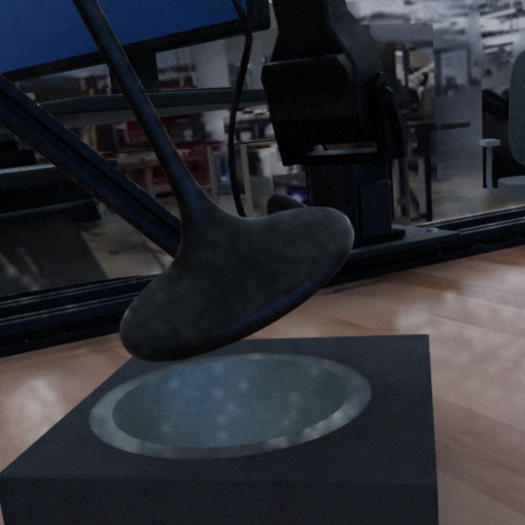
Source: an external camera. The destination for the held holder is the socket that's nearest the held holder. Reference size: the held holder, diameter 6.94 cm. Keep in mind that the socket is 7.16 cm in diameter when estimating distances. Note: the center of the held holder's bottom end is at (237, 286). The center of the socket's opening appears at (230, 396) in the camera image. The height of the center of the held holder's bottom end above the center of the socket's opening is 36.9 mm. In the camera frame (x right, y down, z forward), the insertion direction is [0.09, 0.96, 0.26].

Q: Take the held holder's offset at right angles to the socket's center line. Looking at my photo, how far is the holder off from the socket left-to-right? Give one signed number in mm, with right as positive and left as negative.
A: +5.5 mm
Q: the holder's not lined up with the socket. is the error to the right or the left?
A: to the right
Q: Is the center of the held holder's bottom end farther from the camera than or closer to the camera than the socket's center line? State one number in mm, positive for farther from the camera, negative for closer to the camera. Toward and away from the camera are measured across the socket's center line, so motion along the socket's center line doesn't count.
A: -14.3
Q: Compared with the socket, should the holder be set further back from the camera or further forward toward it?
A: Further back
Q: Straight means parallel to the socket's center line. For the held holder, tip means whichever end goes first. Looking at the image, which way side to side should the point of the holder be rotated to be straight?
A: Left
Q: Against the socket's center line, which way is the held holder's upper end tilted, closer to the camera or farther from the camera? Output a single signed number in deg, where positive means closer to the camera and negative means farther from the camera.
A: 9
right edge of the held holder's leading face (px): (353, 230)
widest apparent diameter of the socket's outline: 237 px
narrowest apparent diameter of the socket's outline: 85 px
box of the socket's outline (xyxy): [112, 359, 348, 447]
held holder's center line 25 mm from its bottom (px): (195, 206)
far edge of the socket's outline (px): (227, 360)
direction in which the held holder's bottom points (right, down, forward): [0.44, 0.81, 0.38]
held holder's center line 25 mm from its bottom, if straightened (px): (228, 194)
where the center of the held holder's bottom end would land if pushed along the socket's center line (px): (250, 412)
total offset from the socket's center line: 15.3 mm
